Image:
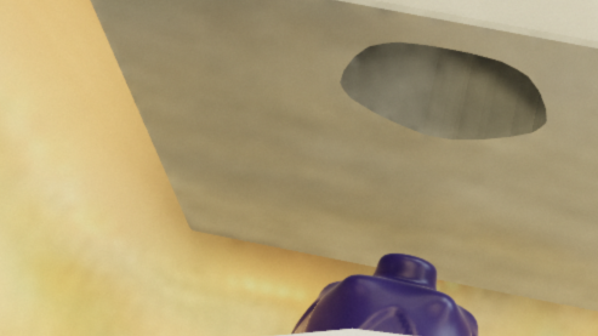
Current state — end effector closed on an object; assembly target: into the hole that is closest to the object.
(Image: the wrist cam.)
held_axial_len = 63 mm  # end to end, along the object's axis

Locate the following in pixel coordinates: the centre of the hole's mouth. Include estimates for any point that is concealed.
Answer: (443, 95)
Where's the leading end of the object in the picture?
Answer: (410, 256)
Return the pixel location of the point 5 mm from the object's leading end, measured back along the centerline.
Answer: (401, 297)
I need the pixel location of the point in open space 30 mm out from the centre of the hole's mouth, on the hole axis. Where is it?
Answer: (393, 328)
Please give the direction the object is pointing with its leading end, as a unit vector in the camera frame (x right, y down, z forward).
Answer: [0.23, -0.97, 0.05]
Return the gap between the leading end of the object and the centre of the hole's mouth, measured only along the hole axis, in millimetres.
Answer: 21.5
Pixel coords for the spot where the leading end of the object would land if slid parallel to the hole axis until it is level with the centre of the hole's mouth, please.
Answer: (446, 89)
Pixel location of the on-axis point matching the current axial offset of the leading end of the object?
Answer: (408, 261)
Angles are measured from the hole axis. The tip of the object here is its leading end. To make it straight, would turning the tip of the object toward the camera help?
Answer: No
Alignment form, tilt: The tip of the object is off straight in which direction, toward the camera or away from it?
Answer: The tip is off straight by 6° toward the camera.
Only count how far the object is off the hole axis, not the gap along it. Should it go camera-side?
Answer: No.
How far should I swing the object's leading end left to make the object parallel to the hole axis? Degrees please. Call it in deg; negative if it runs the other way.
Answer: 1
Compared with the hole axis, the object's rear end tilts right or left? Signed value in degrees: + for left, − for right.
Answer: 1
